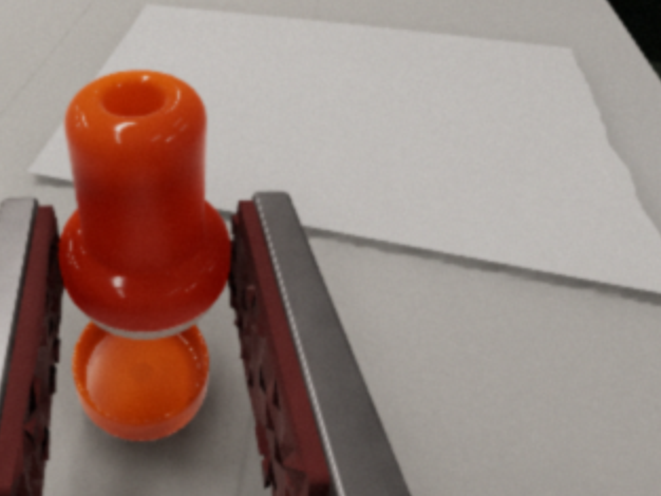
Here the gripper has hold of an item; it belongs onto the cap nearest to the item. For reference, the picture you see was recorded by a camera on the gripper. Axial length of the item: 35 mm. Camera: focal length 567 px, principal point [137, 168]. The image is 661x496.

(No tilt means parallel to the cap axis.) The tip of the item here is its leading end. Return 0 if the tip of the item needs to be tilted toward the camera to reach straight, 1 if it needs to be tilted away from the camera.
1

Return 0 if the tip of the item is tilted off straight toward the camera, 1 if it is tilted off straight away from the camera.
0

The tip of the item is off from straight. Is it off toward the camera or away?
toward

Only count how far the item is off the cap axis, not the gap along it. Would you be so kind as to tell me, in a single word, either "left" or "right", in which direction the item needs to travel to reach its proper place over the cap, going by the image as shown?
left

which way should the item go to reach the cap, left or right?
left

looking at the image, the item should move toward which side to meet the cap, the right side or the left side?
the left side
